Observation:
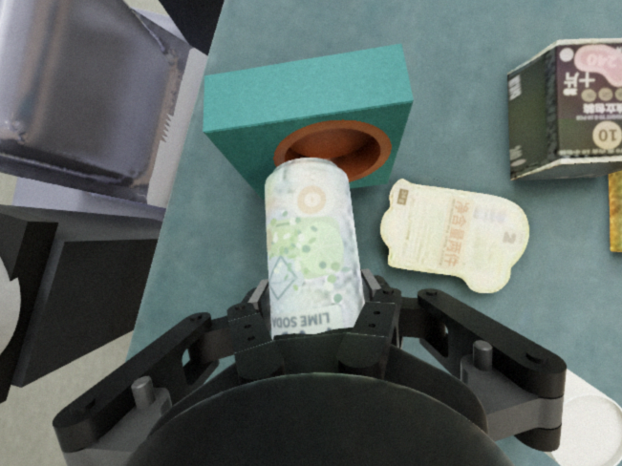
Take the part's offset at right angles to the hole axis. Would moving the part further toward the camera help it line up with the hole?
Yes

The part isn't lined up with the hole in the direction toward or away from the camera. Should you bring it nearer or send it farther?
Nearer

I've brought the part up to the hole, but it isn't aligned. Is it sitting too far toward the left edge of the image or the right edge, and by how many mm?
The left edge, 18.0 mm

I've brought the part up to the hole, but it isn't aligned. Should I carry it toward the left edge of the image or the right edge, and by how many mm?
The right edge, 18.0 mm

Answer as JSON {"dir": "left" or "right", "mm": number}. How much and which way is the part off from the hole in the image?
{"dir": "left", "mm": 18.0}
